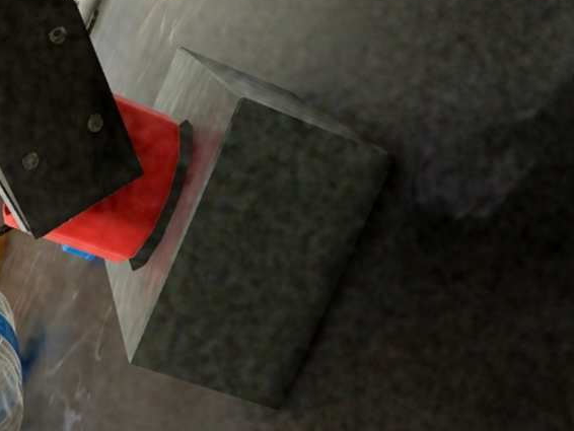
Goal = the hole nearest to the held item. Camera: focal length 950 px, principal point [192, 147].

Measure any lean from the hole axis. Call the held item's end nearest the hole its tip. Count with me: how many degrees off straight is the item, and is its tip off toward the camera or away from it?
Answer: 4 degrees, away from the camera.

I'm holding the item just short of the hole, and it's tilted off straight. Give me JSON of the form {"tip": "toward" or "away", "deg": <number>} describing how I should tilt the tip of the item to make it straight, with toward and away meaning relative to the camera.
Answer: {"tip": "toward", "deg": 4}
